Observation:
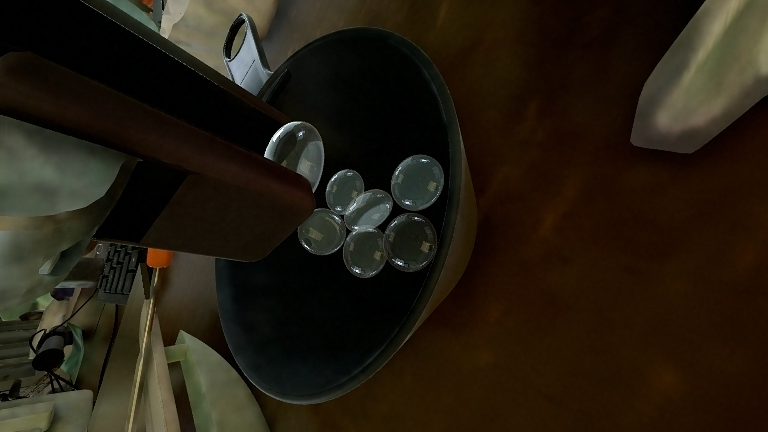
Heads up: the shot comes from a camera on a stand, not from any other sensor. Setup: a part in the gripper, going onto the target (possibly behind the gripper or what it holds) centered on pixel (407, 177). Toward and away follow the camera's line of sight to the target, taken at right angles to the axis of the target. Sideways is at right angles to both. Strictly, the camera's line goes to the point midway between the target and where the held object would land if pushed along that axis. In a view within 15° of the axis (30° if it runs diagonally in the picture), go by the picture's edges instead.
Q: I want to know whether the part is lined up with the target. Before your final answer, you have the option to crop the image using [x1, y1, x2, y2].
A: [190, 60, 440, 310]
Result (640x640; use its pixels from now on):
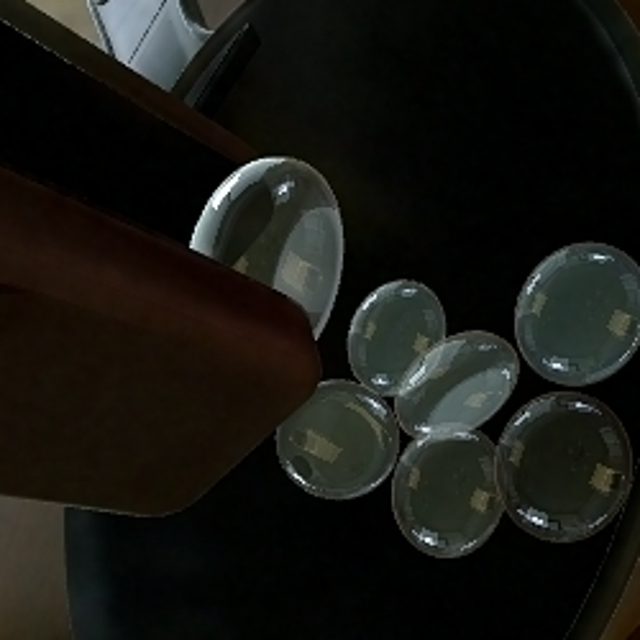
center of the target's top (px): (557, 300)
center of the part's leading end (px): (302, 280)
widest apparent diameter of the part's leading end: 204 px
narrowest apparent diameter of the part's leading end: 87 px
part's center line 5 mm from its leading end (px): (247, 265)
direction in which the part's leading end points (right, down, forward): [0.73, 0.14, 0.67]
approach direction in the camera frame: [0.60, 0.19, 0.78]
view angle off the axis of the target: 38°

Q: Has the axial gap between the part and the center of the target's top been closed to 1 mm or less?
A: no
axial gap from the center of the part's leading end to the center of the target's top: 33 mm
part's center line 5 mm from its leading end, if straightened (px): (252, 260)
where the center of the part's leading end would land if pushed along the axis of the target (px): (514, 365)

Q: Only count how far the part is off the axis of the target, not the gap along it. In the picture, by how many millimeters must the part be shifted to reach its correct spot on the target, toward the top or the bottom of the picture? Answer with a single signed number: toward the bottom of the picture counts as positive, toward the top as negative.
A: -10 mm

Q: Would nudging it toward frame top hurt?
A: No

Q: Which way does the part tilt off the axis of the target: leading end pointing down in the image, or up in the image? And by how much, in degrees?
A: up, 7°

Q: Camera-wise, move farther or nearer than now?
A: Nearer

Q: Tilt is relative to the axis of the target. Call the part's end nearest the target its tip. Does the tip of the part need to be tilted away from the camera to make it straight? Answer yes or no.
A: yes
